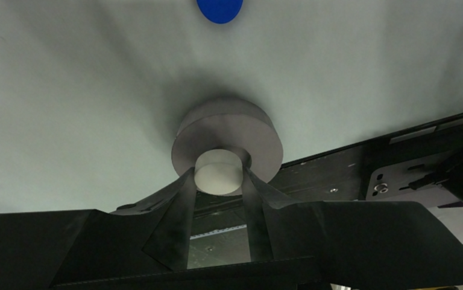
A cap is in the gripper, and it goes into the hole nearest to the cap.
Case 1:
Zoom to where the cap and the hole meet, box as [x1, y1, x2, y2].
[150, 60, 290, 200]
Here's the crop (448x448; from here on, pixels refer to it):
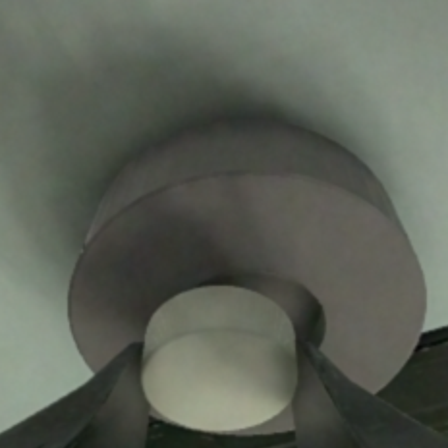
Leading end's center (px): (220, 342)
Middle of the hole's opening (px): (249, 331)
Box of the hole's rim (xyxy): [171, 270, 325, 381]
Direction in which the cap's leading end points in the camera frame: [-0.04, -0.61, 0.79]

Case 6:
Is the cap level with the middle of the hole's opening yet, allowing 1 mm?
No
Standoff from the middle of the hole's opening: 7 mm
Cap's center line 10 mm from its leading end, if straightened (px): (220, 368)
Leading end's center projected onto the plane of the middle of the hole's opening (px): (221, 325)

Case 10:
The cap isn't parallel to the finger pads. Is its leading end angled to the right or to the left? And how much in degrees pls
0 degrees
